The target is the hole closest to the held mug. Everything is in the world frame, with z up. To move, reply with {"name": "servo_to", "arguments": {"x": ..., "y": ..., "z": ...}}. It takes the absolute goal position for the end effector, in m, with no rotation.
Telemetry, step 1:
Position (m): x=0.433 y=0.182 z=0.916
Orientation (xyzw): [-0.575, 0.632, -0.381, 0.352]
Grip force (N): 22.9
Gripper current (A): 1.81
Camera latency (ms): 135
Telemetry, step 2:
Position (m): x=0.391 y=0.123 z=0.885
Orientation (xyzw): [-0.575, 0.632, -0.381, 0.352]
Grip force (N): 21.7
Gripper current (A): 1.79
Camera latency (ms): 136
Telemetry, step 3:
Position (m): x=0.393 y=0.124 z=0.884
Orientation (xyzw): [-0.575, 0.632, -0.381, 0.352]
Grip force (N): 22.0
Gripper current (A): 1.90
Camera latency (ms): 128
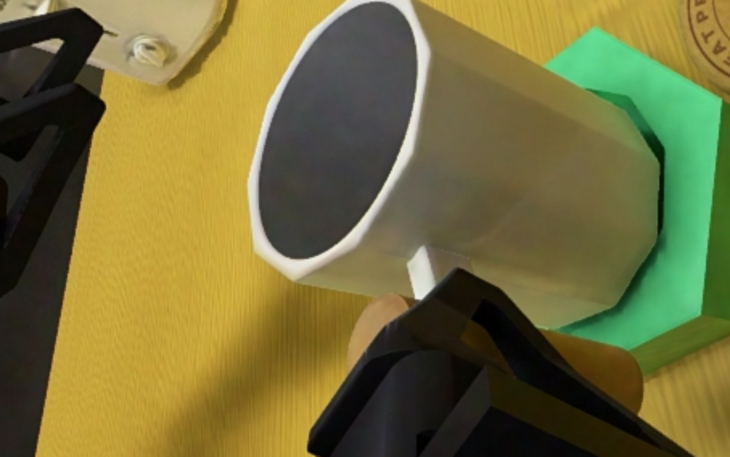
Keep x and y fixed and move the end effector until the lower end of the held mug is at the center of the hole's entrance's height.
{"name": "servo_to", "arguments": {"x": 0.393, "y": 0.124, "z": 0.882}}
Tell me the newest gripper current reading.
1.90 A
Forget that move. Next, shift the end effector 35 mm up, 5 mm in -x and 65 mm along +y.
{"name": "servo_to", "arguments": {"x": 0.388, "y": 0.189, "z": 0.919}}
